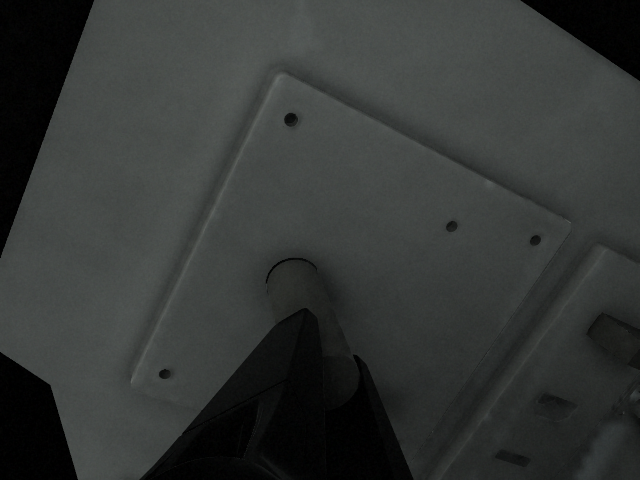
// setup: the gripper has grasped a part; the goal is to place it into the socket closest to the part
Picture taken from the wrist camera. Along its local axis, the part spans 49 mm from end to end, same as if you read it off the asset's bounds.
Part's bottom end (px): (293, 283)
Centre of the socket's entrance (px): (293, 283)
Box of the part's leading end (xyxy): [267, 259, 319, 306]
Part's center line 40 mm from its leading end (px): (318, 360)
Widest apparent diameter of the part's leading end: 53 px
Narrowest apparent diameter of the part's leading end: 46 px
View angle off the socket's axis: 29 degrees
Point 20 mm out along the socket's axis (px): (303, 316)
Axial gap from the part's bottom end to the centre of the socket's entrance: 4 mm
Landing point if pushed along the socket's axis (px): (291, 277)

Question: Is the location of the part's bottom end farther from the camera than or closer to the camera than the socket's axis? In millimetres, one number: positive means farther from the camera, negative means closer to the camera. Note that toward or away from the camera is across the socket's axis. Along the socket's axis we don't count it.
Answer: -2

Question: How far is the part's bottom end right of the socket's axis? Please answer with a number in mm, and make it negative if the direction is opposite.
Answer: 0

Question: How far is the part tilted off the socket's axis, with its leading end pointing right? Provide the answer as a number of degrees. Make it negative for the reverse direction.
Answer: -1

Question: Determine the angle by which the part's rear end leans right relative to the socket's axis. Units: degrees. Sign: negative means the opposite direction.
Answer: 1
